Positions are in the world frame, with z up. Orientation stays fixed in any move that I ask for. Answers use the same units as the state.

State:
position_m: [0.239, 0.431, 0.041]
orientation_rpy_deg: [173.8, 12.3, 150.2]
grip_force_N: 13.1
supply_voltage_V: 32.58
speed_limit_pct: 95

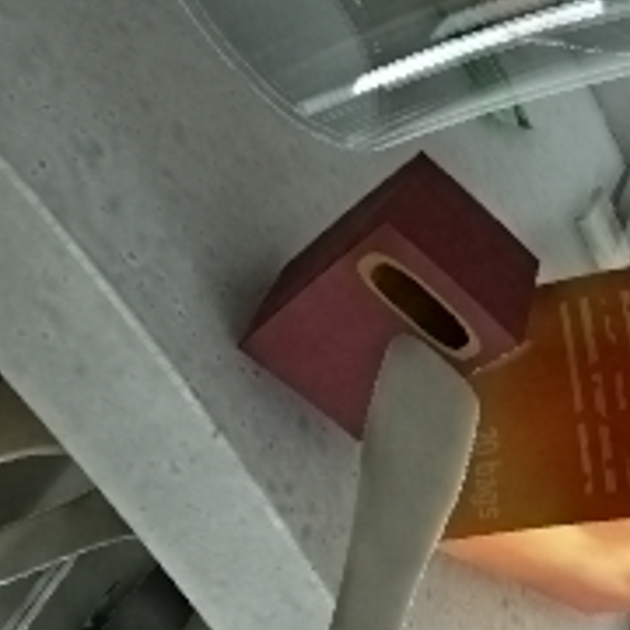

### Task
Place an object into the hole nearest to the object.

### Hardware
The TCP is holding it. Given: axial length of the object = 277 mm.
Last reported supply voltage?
32.58 V
